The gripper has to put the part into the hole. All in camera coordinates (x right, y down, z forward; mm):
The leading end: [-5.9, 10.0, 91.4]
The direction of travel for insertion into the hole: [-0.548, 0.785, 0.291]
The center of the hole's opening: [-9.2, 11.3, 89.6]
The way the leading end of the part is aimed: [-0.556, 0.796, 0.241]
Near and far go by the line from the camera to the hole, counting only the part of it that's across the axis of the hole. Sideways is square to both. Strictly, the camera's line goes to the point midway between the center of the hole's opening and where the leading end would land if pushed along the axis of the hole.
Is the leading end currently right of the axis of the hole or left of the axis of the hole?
Right

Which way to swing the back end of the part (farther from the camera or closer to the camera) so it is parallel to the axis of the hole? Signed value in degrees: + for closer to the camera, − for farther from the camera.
3

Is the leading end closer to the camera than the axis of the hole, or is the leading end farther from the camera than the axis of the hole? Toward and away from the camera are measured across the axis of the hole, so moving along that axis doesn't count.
Farther
